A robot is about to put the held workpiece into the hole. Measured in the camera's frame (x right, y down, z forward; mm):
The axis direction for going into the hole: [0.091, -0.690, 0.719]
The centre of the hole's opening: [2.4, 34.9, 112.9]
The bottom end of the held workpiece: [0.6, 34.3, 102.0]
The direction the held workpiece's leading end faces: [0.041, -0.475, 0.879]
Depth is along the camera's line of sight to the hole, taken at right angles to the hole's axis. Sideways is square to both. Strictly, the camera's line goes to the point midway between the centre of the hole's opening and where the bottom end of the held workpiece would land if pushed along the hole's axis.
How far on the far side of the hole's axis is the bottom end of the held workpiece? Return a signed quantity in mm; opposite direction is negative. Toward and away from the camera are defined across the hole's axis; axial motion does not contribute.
-8.0
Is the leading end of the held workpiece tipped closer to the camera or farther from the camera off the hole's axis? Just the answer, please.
Farther
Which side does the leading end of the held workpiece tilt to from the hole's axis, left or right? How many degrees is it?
Left, 2°
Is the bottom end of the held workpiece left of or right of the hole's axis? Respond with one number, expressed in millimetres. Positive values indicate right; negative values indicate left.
-1.4
